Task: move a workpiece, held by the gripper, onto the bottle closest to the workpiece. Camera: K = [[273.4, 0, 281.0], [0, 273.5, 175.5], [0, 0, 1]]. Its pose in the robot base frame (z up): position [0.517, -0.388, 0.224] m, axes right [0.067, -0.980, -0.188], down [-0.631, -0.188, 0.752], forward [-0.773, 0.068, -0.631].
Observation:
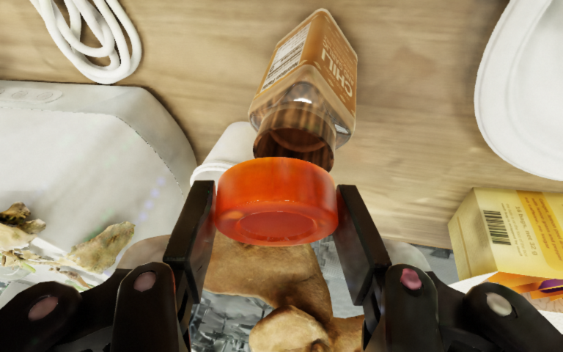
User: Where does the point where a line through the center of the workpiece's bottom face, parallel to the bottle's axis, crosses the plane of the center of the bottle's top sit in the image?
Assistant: (287, 147)
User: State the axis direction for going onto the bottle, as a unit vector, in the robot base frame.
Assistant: [0.00, 0.00, -1.00]
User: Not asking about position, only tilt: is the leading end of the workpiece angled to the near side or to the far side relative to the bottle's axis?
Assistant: near side
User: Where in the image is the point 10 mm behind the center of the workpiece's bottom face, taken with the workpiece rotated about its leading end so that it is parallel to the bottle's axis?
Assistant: (271, 212)
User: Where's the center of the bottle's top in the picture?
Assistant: (292, 157)
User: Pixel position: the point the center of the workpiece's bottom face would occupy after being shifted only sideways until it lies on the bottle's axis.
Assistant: (282, 200)
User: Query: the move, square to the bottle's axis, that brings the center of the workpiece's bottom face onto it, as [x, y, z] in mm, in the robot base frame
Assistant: [-6.0, -2.7, 0.0]
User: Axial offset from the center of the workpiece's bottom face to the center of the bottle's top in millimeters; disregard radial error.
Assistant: 24.2 mm
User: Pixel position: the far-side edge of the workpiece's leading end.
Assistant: (270, 214)
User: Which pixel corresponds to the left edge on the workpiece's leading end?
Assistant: (217, 187)
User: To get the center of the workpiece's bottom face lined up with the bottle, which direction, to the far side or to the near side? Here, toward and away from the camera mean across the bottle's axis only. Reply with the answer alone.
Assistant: far side
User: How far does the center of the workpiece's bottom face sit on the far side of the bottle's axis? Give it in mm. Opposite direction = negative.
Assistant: -5.8
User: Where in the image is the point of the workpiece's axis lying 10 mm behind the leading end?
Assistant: (276, 214)
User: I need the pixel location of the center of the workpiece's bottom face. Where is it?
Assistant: (276, 190)
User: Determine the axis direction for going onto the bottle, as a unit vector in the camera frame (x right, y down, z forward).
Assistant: [0.19, -0.75, 0.63]
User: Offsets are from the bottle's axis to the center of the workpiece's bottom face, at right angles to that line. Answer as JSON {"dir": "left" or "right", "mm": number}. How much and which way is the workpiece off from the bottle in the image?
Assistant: {"dir": "left", "mm": 3.2}
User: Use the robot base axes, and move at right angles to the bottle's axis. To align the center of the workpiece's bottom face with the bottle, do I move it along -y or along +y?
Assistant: -y
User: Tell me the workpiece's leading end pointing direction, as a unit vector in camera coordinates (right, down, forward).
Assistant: [0.00, -0.85, 0.53]
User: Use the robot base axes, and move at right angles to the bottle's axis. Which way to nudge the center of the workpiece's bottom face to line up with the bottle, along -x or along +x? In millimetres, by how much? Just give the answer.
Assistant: 6.0 mm -x
